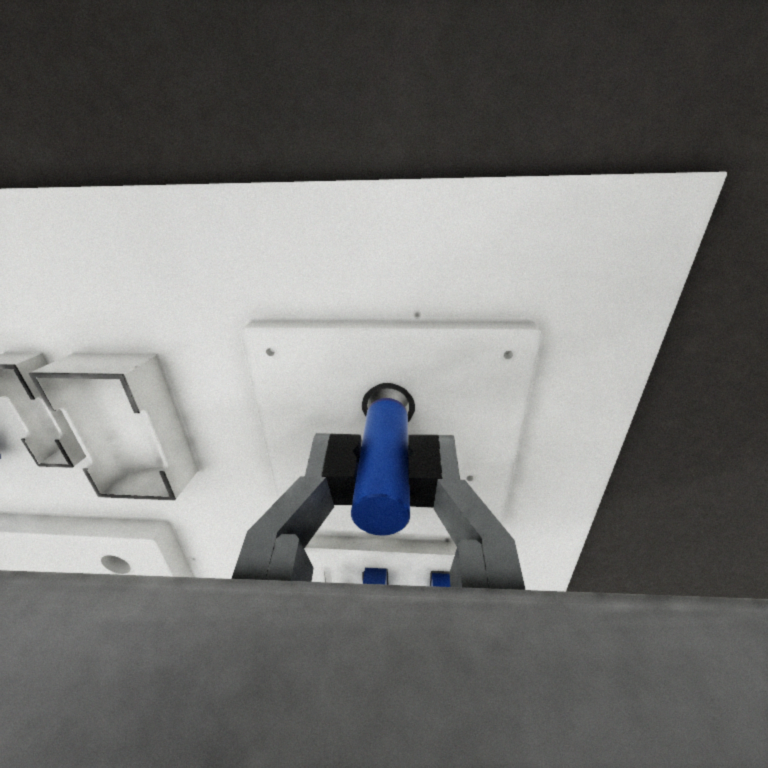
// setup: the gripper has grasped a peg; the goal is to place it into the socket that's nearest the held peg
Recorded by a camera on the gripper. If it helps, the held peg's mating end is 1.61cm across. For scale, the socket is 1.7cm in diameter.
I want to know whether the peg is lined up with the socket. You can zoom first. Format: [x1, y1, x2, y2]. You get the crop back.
[330, 350, 520, 540]
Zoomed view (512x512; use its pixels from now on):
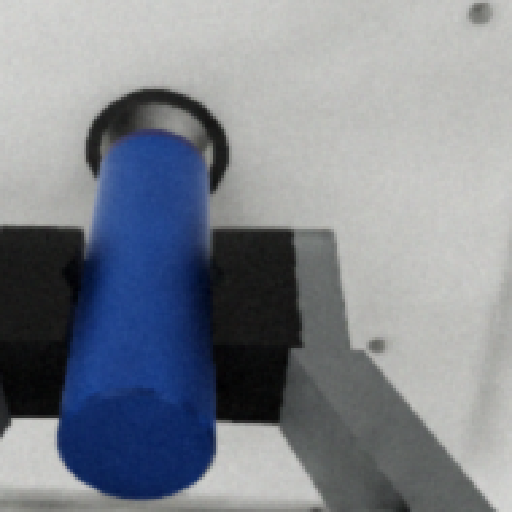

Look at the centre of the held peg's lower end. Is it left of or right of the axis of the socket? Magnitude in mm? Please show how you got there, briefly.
Leading end at [154, 174], socket at [156, 152]
Gap along the axis ≈ 6.0 mm
Pushed straight in, it lands at [156, 152]
Its miss has a component of 0.0 px right
Scale that way ≈ 6.56 px/mm
Offset = 0.0 / 6.56 = 0.0 mm
Answer: 0.0 mm
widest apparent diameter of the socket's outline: 112 px
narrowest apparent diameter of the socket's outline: 95 px
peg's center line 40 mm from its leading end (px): [139, 378]
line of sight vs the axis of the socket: 32°
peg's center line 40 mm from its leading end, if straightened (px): [131, 376]
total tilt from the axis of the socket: 1°
